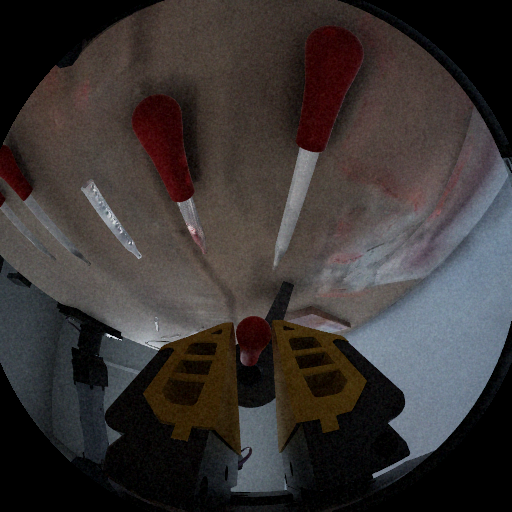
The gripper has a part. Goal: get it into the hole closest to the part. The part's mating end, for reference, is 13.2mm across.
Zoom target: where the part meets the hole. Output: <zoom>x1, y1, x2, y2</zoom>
<zoom>190, 310, 290, 410</zoom>
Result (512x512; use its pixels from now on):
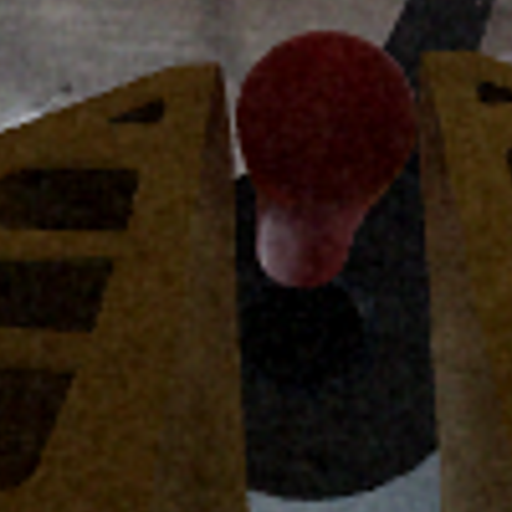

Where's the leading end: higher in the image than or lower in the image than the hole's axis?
higher

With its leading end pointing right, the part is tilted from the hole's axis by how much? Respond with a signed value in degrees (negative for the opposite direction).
-2

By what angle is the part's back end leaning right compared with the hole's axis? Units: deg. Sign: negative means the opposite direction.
2

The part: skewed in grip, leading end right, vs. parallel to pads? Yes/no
no

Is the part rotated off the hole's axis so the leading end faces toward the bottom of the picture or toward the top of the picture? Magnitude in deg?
down, 16°

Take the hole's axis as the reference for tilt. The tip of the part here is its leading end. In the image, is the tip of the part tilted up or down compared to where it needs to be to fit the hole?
down
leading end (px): [301, 248]
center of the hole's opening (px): [309, 332]
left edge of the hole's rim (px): [236, 331]
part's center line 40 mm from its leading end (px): [334, 79]
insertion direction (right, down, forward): [-0.06, 0.57, 0.82]
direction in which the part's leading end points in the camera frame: [-0.09, 0.77, 0.63]
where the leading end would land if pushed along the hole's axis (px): [299, 254]
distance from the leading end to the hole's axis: 10.2 mm
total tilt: 16°
